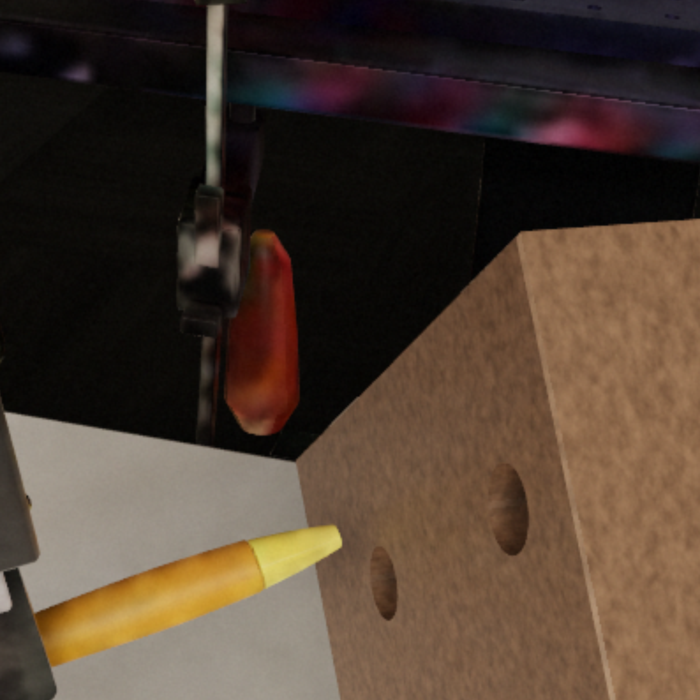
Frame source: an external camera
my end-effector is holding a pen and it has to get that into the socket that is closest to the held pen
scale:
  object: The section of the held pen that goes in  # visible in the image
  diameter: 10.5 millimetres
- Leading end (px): (338, 535)
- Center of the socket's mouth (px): (383, 583)
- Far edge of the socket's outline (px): (371, 584)
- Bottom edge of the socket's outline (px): (388, 620)
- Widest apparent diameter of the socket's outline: 75 px
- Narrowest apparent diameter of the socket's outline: 26 px
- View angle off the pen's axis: 79.5 degrees
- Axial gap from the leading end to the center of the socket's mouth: 5.0 mm
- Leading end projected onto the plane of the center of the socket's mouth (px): (365, 531)

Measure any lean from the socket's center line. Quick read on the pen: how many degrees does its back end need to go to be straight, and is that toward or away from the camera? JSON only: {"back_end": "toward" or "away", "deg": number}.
{"back_end": "toward", "deg": 7.9}

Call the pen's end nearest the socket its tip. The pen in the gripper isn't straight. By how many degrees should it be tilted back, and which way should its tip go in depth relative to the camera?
7.9°, tip away from the camera

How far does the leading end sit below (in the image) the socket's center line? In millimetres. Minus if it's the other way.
-9.3

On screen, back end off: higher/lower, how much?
Lower, 11.7°

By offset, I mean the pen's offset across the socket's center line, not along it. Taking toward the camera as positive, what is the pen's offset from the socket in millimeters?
-5.9 mm
